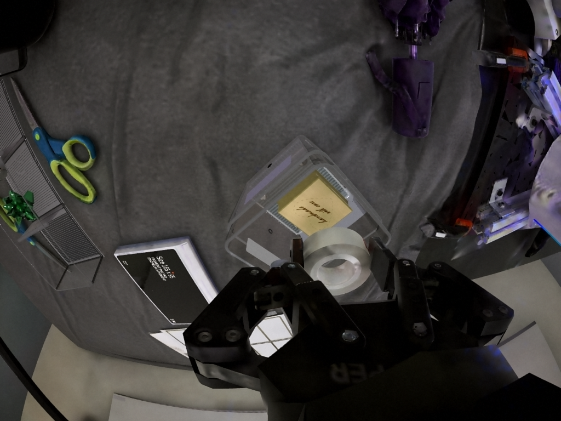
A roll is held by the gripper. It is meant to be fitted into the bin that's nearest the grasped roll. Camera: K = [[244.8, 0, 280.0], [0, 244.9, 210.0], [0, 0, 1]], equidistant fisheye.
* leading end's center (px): (332, 254)
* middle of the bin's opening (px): (313, 244)
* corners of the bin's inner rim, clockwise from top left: (223, 247), (324, 162), (391, 240), (305, 295)
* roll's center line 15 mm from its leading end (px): (335, 268)
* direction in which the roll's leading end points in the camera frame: [0.02, -0.53, 0.85]
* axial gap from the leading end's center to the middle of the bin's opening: 5.7 mm
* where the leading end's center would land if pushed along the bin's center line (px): (330, 249)
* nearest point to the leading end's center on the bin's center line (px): (314, 250)
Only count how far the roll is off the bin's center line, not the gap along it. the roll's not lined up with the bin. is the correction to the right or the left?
to the left
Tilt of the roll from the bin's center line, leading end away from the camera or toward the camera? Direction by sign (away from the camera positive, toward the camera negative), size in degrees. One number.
5
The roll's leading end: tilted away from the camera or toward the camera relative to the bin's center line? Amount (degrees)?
away, 5 degrees
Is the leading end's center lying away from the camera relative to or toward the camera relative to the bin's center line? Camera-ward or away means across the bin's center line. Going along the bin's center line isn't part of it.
away
